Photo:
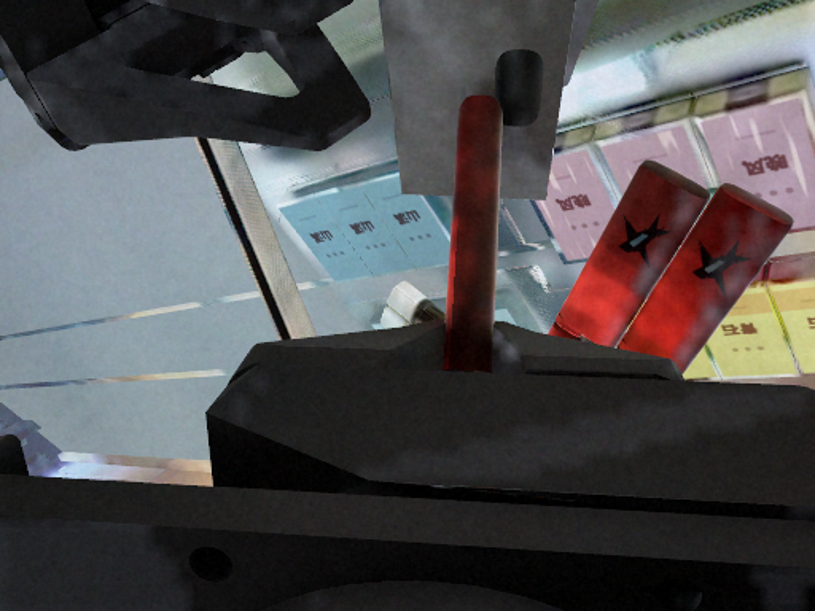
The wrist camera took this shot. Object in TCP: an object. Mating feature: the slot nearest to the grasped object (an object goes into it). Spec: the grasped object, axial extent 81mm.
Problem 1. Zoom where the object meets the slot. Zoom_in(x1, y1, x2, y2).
zoom_in(300, 0, 750, 450)
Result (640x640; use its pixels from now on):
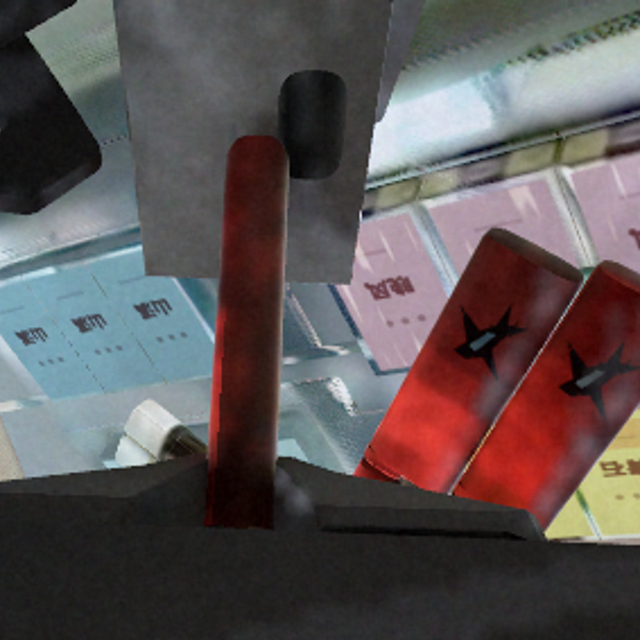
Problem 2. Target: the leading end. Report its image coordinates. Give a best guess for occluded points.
x=258, y=172
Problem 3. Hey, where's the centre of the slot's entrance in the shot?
x=311, y=128
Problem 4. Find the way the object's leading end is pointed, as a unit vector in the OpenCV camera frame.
[0.08, -0.94, 0.34]
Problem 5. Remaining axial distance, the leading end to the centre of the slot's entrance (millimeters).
4.4 mm
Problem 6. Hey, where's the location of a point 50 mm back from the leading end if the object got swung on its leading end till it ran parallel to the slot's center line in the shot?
x=237, y=430
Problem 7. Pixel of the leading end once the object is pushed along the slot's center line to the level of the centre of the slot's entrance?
x=259, y=153
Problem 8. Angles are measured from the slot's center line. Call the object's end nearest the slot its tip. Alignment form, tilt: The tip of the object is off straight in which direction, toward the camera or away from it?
The tip is off straight by 9° toward the camera.
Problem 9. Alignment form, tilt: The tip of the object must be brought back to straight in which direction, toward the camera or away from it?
The tip must be brought back 9° away from the camera.
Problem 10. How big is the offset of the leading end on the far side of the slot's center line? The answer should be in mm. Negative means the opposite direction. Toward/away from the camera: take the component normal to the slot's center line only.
6.0
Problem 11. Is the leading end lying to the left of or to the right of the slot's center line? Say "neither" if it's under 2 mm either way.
left
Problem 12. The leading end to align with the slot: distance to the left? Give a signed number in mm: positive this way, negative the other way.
-8.3
